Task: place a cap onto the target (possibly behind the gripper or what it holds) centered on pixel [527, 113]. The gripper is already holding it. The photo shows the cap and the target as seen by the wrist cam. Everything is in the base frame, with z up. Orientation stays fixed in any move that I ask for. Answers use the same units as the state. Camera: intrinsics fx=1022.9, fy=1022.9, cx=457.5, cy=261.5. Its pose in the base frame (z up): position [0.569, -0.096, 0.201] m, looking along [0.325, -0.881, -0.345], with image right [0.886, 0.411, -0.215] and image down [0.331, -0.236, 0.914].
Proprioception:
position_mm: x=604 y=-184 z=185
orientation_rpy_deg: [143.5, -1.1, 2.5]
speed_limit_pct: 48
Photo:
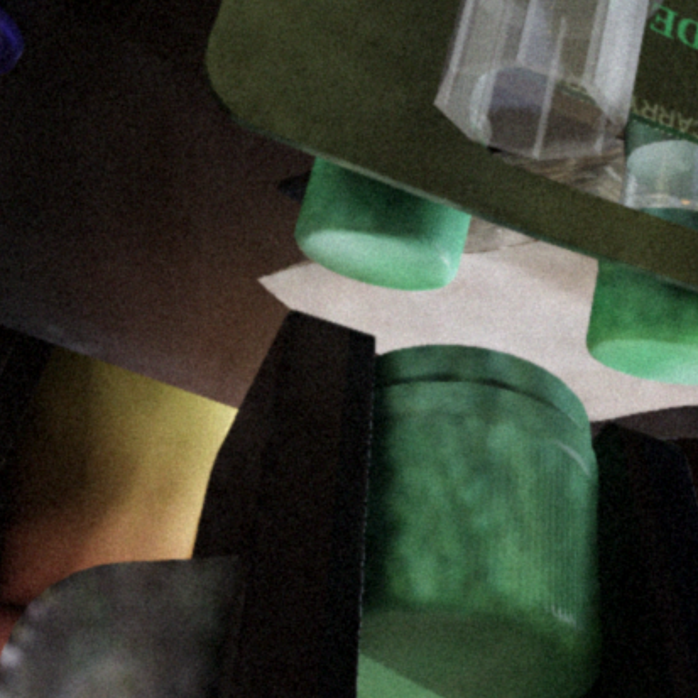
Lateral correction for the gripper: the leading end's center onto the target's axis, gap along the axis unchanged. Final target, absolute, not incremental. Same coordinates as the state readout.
x=605 y=-186 z=185
